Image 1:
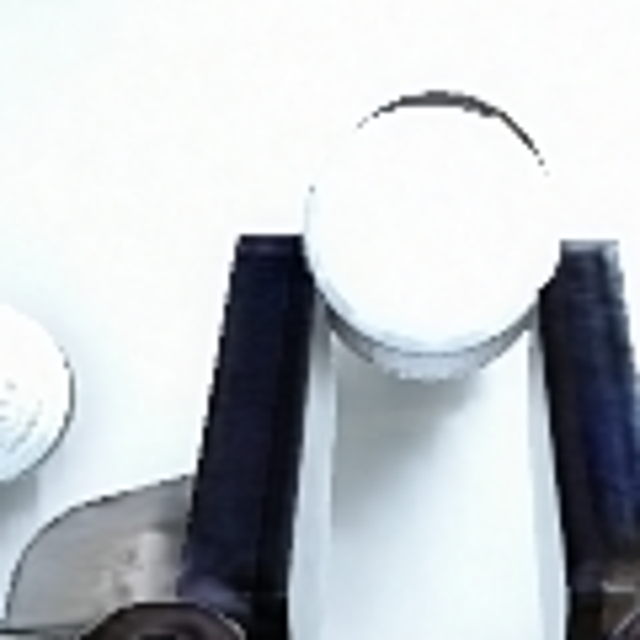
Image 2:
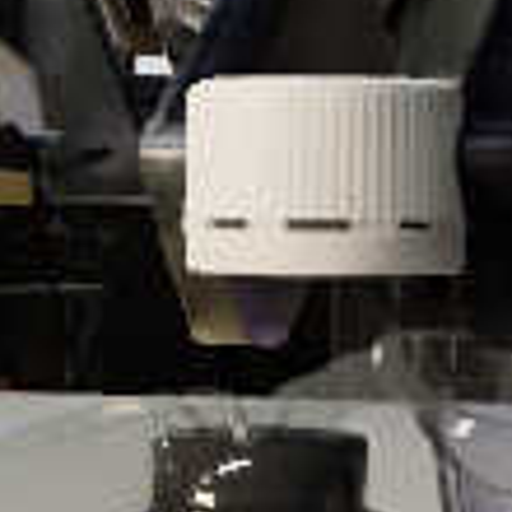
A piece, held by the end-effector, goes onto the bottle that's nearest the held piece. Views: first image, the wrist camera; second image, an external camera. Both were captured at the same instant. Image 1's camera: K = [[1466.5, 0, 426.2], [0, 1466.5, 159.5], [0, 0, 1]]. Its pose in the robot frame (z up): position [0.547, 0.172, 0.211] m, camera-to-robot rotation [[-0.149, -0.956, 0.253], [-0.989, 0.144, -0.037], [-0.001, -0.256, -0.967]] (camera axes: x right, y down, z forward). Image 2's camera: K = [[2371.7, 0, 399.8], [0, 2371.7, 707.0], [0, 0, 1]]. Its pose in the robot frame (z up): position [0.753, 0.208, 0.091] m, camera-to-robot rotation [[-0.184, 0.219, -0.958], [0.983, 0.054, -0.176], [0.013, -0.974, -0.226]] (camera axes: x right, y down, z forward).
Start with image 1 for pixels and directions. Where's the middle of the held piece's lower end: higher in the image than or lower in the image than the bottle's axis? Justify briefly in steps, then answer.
Lower end at [429, 259], bottle at [440, 176]
Gap along the axis ≈ 11.8 mm
Pushed straight on, it lands at [429, 283]
Its miss has a component of 106.1 px toward the bottom of the picture
Scale that way ≈ 10.01 px/mm
Offset = 106.1 / 10.01 = 10.6 mm
So: lower

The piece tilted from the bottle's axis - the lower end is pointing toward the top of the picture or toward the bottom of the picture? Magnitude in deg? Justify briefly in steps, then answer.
Lower end at [429, 259]
10 mm back along its center line: [430, 236]
If it were straight, that would be at [429, 236]
The difference has a component of 0.1 px toward the top of the picture
At about 11.88 px/mm, that's 0.1 / 11.88 = 0.0 mm
Its tail end leans asin(0.0 / 10) = 0° that way
So: 0°

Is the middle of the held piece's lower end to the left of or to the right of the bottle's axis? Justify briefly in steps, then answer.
Lower end at [429, 259], bottle at [440, 176]
Gap along the axis ≈ 11.8 mm
Pushed straight on, it lands at [429, 283]
Its miss has a component of 11.3 px to the left
Scale that way ≈ 10.23 px/mm
Offset = 11.3 / 10.23 = 1.1 mm
So: left
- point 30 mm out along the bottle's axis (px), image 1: [443, 83]
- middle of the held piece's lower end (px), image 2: [325, 269]
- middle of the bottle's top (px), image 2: [259, 437]
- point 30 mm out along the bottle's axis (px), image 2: [259, 15]
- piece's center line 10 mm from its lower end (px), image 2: [325, 136]
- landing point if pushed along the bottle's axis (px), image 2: [324, 423]

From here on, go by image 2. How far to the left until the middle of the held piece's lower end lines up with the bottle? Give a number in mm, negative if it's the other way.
4.9

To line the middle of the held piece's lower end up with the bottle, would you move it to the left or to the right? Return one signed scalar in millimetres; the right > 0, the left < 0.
-4.9
